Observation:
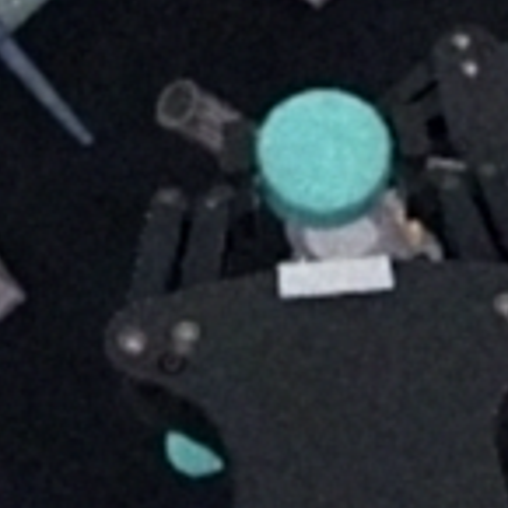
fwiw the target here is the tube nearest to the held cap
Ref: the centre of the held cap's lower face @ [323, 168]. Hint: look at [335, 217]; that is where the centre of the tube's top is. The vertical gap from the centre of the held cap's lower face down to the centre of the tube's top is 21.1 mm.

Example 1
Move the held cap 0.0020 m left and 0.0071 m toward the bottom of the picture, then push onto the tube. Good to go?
Not yet. Swing the held cap's tail end 14 degrees left, pivoting on its leading end. Then make that move, and guide it straight on.
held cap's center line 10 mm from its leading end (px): [323, 154]
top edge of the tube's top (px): [333, 171]
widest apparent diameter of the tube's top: 102 px
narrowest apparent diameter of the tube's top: 92 px
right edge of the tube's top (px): [385, 212]
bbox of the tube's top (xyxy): [286, 172, 384, 266]
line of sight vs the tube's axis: 22 degrees
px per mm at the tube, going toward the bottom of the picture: 3.4
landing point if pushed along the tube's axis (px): [341, 193]
